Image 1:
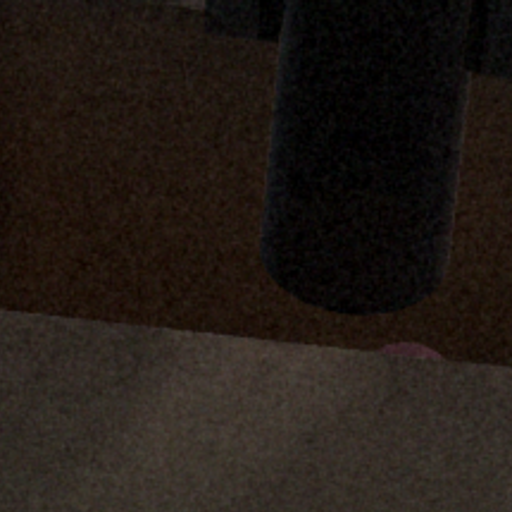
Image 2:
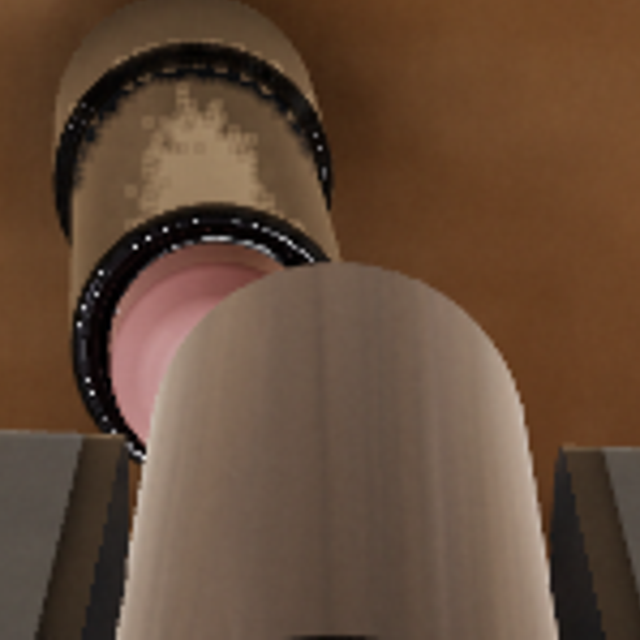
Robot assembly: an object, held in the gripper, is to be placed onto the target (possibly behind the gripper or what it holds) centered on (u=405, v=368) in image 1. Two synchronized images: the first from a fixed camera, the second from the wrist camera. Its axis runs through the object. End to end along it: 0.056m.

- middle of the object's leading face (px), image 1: [354, 250]
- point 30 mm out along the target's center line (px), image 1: [414, 133]
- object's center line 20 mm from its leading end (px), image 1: [371, 92]
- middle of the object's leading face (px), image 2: [337, 447]
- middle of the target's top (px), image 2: [219, 380]
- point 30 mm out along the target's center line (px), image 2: [238, 554]
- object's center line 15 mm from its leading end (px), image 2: [337, 538]
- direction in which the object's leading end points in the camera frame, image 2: [0.03, -0.08, 1.00]
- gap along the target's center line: 15 mm
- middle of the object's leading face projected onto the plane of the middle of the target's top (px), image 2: [320, 367]
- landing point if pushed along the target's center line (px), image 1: [350, 367]

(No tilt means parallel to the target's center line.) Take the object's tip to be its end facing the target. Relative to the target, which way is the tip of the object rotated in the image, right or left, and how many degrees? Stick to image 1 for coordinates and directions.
Left, 3 degrees

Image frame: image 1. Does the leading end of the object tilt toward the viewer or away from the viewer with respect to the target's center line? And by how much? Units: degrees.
away, 1 degree

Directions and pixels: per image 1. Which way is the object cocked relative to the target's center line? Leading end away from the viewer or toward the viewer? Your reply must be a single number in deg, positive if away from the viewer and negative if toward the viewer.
1

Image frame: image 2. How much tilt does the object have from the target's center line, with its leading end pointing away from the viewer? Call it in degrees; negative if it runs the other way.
1

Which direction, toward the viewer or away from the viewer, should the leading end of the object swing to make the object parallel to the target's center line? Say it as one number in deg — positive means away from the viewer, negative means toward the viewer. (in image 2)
-1

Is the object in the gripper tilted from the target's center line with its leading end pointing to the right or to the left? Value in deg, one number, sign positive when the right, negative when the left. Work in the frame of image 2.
3

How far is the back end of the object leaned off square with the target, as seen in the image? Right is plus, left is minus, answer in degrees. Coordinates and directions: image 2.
-3°
